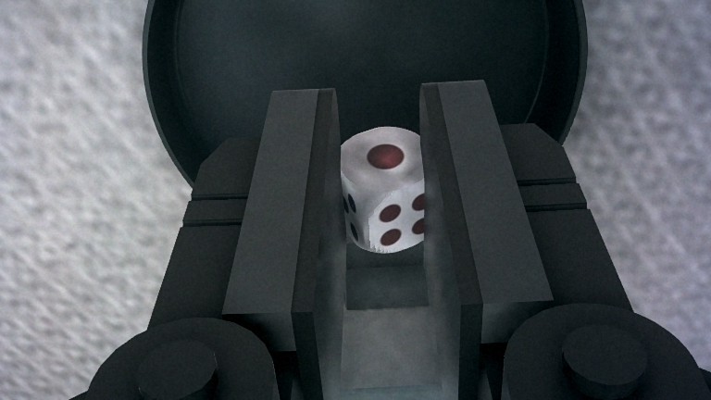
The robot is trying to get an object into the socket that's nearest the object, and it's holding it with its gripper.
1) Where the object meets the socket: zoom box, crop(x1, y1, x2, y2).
crop(180, 30, 550, 400)
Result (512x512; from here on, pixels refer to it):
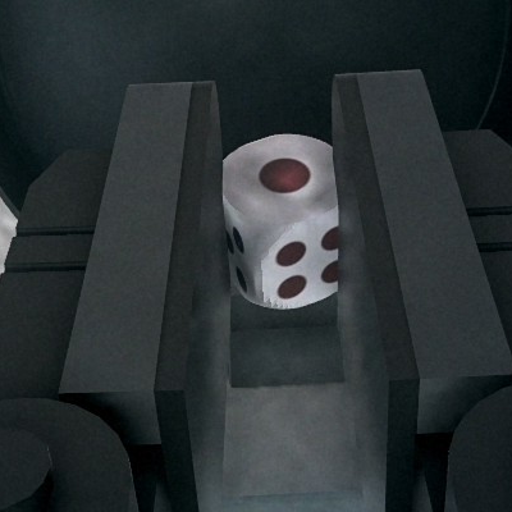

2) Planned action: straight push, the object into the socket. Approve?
Not yet. Twist the object 21° clockwise, as seen from its tail end. Shift the object 7 mm away from the viewer. Then slide it straight in.

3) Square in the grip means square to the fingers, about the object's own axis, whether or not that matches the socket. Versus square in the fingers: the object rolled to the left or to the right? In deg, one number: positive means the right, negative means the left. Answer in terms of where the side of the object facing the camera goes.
23
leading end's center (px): [287, 263]
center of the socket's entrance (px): [286, 337]
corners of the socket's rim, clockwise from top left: [226, 295], [339, 288], [350, 381], [229, 388]
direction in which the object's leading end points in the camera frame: [0.05, 0.69, 0.72]
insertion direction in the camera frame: [0.05, 0.68, 0.73]
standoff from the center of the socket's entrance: 20 mm
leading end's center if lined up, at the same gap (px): [282, 210]
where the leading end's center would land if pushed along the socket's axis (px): [291, 389]
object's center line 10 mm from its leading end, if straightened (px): [285, 185]
